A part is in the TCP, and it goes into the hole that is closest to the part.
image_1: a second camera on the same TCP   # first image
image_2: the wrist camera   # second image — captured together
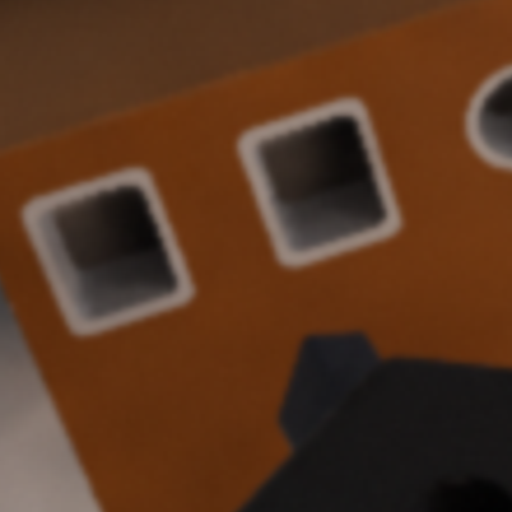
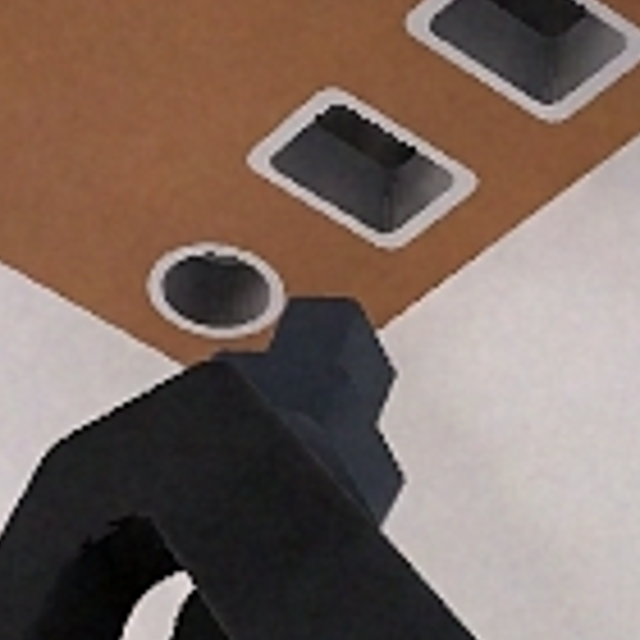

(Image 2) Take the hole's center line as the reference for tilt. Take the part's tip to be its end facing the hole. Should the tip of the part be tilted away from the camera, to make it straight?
Yes
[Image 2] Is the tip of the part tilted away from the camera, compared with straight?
No
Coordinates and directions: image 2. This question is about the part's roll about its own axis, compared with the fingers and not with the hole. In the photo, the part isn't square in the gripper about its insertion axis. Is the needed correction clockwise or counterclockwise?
Counterclockwise
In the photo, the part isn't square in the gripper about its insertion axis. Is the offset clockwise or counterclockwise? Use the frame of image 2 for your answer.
Clockwise
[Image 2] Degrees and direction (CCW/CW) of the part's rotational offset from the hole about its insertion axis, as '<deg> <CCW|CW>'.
30.8 CW
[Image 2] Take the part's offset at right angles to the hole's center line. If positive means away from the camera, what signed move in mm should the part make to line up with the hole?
+5 mm
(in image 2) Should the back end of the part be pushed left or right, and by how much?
Right, 13.3°
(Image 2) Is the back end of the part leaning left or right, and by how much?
Left, 13.3°
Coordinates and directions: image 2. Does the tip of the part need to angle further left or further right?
Further left
